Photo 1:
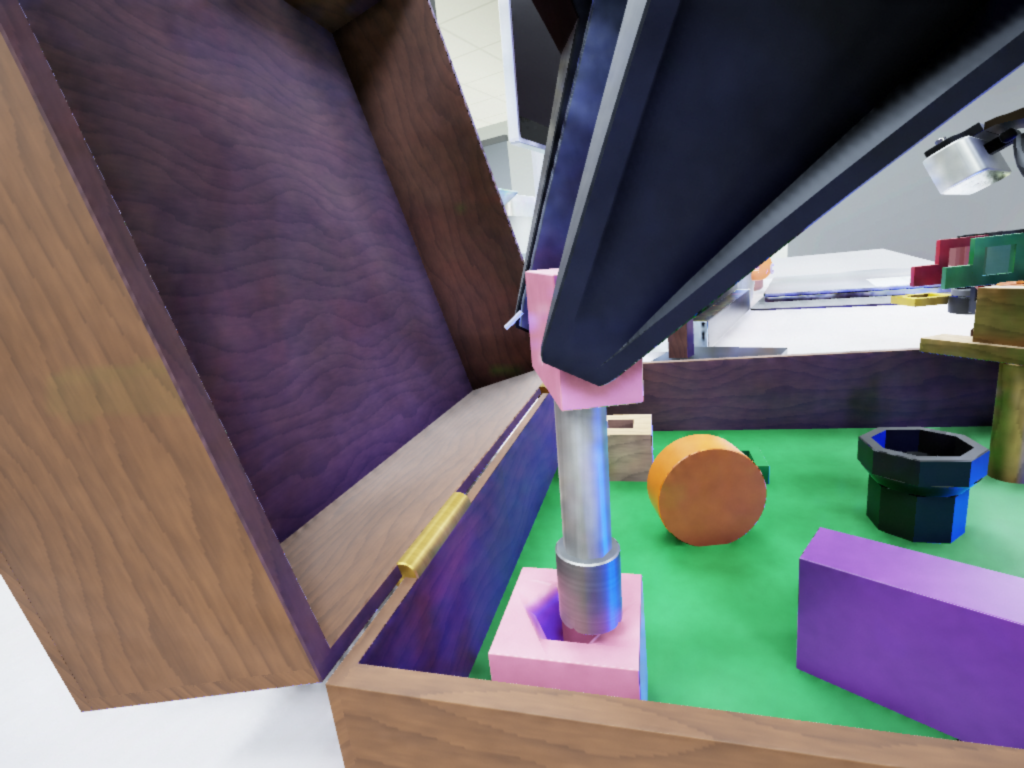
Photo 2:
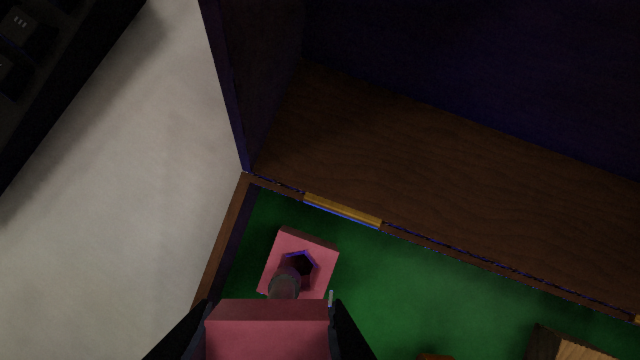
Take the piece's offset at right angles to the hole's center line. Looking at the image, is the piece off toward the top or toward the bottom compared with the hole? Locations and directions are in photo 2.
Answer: It's off toward the bottom of the image.
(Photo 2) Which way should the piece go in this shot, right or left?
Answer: It should go right.
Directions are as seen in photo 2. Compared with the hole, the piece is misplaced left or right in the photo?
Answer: Left
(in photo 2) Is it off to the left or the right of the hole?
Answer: left
